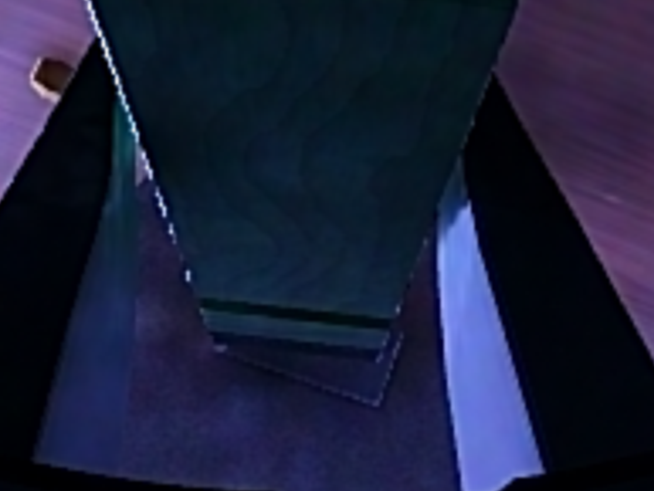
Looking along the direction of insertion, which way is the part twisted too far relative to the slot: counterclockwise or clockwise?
counterclockwise

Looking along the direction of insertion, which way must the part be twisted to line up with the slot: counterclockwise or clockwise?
clockwise

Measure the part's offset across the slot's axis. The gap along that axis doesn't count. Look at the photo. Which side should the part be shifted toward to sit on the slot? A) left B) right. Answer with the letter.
B

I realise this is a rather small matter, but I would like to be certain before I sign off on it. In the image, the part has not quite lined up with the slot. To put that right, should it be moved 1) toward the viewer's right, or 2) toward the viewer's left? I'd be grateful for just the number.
1

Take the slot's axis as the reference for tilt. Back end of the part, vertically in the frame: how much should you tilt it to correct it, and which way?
3°, up

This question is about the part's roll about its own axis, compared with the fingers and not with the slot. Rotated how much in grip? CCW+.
-6°

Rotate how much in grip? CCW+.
+6°

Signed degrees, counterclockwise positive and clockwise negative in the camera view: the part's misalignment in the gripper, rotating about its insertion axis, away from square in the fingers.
-6°

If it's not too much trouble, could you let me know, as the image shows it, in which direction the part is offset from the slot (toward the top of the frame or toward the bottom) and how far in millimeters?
Toward the top of the frame, 3.8 mm

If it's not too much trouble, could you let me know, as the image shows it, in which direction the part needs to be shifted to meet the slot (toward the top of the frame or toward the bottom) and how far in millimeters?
Toward the bottom of the frame, 3.8 mm

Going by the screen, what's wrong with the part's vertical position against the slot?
It's high
